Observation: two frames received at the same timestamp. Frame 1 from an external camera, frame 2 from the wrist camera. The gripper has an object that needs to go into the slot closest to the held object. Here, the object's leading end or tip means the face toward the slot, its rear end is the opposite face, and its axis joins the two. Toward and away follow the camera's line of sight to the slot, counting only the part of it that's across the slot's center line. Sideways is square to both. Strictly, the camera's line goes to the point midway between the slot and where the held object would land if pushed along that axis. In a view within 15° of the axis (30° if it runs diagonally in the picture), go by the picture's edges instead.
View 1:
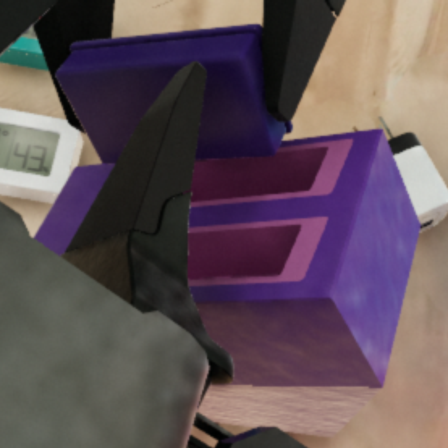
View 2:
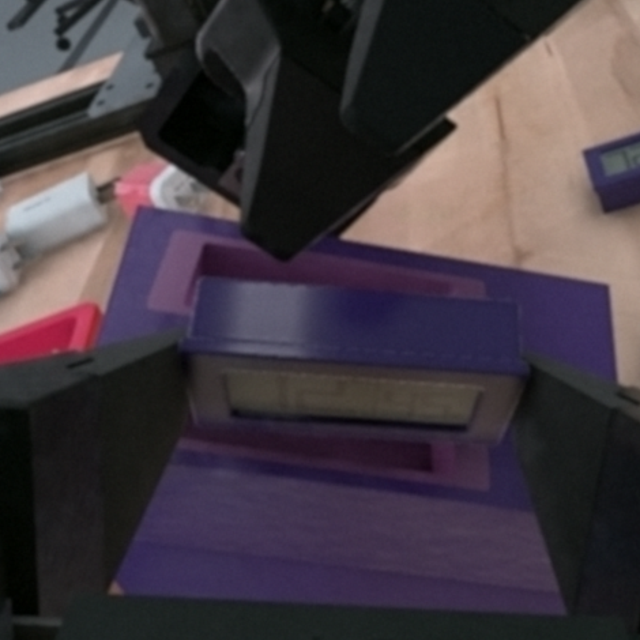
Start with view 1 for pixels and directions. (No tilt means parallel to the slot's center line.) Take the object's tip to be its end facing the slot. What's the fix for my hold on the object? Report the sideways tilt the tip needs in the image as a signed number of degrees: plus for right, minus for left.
8°

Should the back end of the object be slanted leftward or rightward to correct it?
It should be slanted leftward.

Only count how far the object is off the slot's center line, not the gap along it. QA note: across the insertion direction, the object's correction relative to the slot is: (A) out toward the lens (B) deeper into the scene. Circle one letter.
A

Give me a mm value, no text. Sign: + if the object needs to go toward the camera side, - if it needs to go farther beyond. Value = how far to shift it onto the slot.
5.5

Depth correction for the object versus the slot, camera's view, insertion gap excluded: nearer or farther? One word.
nearer

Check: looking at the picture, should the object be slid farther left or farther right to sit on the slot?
Farther right

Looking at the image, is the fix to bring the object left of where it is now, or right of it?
The fix is to bring it right.

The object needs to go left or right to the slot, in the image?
Right

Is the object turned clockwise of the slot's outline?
No.

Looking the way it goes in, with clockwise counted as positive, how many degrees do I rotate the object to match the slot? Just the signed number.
+2
